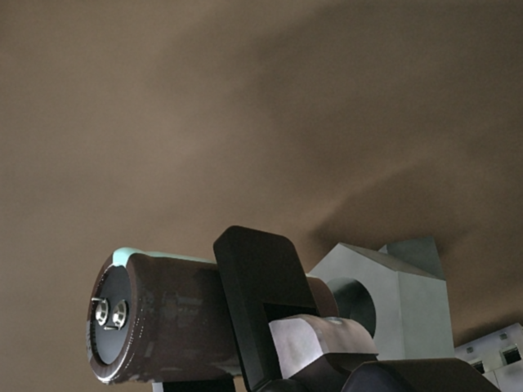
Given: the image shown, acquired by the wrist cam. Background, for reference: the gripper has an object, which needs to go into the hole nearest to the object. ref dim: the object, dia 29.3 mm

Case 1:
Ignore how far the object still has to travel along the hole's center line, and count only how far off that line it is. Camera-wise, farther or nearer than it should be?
Nearer

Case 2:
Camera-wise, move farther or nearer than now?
Farther

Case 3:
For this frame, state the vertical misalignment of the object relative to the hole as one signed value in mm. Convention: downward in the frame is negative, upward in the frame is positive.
-2 mm

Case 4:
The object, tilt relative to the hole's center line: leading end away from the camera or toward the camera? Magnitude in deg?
away, 1°

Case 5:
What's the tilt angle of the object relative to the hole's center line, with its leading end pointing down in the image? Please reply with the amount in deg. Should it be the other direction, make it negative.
-1

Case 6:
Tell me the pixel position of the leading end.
(304, 322)

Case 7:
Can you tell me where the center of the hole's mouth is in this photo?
(341, 318)

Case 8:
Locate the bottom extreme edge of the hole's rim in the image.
(340, 362)

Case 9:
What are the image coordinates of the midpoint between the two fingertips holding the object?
(207, 277)

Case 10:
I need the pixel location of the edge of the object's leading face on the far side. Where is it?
(271, 319)

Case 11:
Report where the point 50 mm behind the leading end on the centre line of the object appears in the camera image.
(152, 315)

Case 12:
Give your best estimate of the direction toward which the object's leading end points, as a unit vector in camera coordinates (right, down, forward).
[0.76, 0.21, 0.61]

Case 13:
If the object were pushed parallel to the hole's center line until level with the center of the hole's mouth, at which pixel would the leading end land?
(371, 327)

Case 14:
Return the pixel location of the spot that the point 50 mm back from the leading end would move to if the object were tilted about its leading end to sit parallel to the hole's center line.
(151, 311)
